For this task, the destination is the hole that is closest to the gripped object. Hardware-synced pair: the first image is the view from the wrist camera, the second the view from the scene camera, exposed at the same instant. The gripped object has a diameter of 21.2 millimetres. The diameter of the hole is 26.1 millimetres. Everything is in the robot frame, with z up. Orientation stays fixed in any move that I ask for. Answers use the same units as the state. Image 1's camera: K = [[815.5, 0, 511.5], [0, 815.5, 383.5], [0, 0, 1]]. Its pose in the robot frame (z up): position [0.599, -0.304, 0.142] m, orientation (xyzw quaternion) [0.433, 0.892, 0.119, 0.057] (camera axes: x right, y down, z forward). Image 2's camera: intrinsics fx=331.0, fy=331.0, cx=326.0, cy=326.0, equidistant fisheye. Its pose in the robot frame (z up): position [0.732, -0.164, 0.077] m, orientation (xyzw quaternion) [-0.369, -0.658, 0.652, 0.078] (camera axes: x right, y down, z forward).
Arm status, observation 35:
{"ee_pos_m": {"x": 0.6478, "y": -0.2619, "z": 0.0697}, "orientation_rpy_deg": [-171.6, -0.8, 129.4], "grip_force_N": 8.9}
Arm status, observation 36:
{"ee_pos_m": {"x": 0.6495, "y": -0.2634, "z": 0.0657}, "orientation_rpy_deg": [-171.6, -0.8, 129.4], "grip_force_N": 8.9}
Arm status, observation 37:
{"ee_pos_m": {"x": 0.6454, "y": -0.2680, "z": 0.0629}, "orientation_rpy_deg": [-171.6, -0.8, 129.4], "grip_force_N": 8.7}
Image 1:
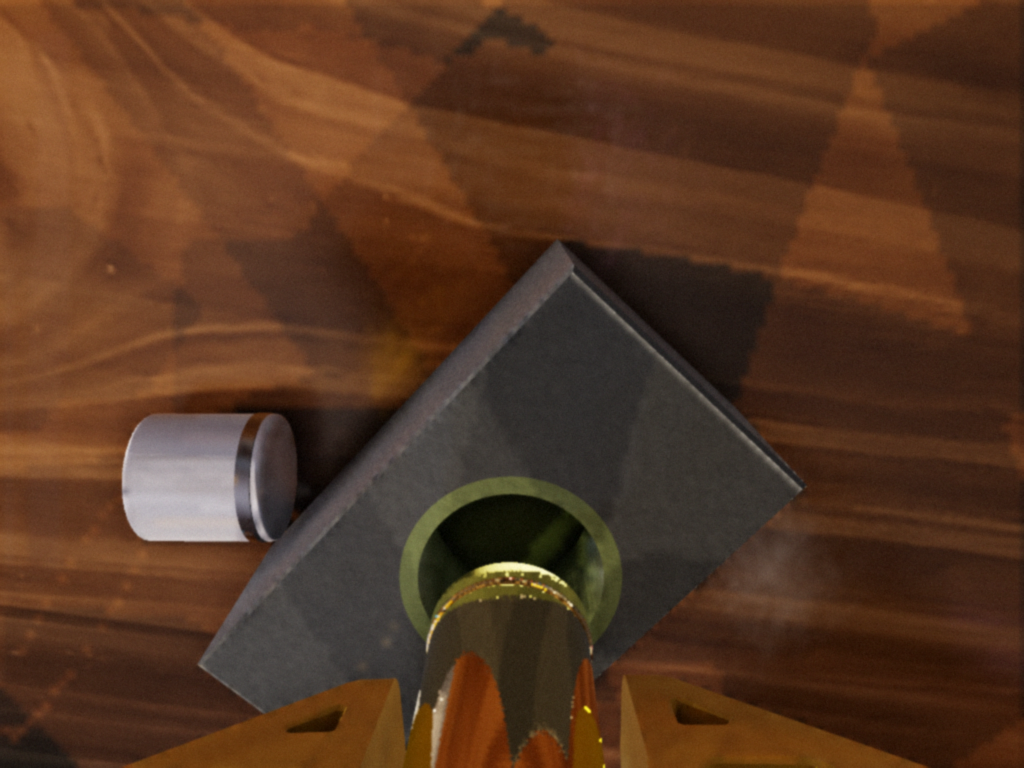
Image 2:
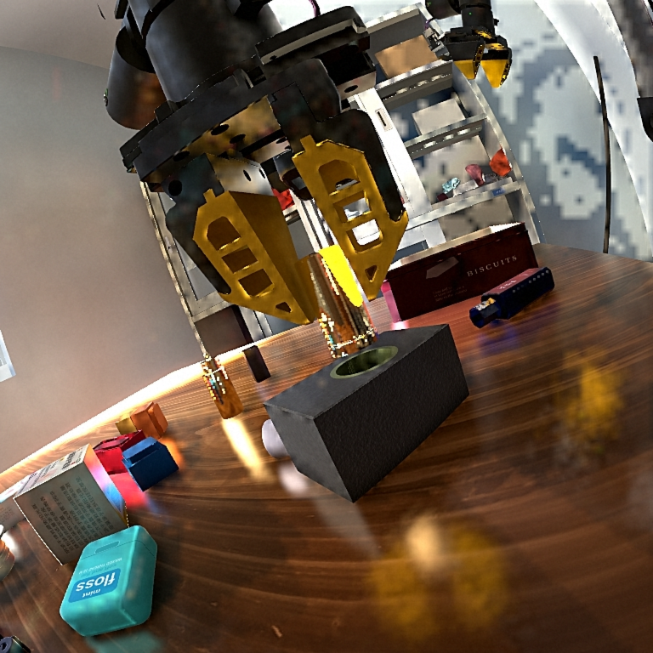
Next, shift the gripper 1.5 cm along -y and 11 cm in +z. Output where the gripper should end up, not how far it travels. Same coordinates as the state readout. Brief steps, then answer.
Now at {"x": 0.6454, "y": -0.2680, "z": 0.0629}
Move by {"x": 0.0000, "y": -0.0150, "z": 0.1100}
x: 0.6454 + 0.0000 = 0.6454
y: -0.2680 - 0.0150 = -0.2830
z: 0.0629 + 0.1100 = 0.1729
=> {"x": 0.6454, "y": -0.2830, "z": 0.1729}
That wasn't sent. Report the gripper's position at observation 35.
{"x": 0.6478, "y": -0.2619, "z": 0.0697}
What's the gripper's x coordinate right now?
0.6454
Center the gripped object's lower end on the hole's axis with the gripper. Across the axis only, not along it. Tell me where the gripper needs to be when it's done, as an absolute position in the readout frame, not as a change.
{"x": 0.6426, "y": -0.2701, "z": 0.0629}
